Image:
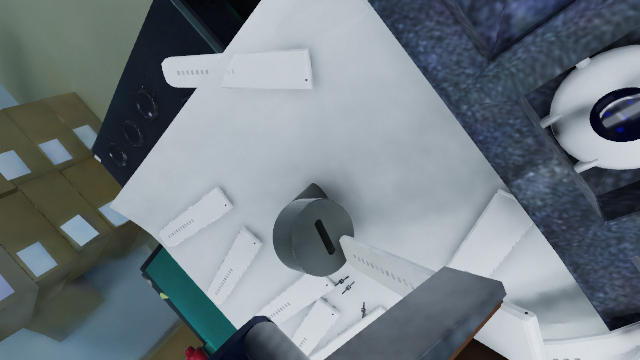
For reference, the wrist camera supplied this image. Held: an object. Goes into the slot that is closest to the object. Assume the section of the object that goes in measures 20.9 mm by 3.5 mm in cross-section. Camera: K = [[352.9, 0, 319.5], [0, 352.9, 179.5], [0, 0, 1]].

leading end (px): [343, 248]
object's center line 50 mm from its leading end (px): [392, 273]
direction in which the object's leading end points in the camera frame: [-0.38, -0.05, 0.92]
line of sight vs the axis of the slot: 36°
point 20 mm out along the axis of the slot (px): [347, 240]
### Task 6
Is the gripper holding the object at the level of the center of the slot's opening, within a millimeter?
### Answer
yes
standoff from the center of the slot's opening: 0.8 mm
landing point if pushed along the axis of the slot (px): [342, 248]
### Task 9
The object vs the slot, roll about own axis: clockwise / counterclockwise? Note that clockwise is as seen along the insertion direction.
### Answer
clockwise
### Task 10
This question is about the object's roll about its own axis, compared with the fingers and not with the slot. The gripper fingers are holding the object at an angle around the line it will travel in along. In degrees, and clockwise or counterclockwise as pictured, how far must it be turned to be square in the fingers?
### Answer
5 degrees, counterclockwise
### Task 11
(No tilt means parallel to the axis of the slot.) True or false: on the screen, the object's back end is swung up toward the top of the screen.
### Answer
False
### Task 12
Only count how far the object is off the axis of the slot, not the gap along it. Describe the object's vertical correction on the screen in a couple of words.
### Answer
Move it up
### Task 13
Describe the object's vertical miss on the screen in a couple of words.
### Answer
Too far down
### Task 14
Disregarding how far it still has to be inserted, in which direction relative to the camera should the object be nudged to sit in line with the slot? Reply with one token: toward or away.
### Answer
toward
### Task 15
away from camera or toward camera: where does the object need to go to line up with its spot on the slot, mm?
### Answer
toward camera, 13.9 mm
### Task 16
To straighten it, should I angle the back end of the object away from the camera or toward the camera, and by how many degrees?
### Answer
Away from the camera, 11 degrees
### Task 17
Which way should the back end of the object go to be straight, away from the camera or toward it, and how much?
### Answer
Away from the camera, 11 degrees.
